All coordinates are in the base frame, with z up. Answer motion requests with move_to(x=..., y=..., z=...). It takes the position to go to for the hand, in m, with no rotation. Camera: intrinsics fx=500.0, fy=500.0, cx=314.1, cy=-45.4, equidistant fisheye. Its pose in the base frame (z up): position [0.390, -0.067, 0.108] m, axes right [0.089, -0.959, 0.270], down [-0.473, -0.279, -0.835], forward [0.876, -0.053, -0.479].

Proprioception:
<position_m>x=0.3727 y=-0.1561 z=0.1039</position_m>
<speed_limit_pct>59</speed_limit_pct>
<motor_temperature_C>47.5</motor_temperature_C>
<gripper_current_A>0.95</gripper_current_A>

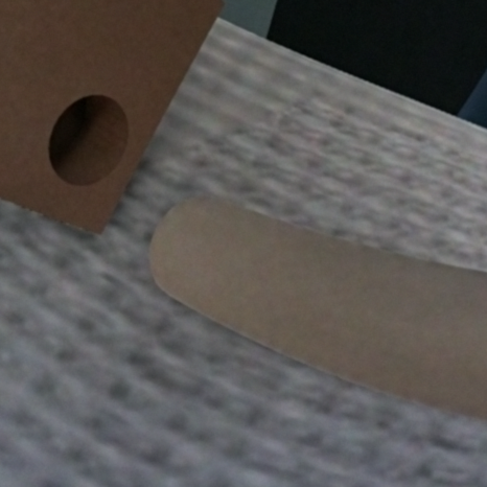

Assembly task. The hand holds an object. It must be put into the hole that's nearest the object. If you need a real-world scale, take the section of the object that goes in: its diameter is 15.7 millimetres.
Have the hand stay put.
move_to(x=0.3727, y=-0.1561, z=0.1039)
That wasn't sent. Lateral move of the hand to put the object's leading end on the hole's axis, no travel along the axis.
move_to(x=0.3772, y=-0.1568, z=0.1074)
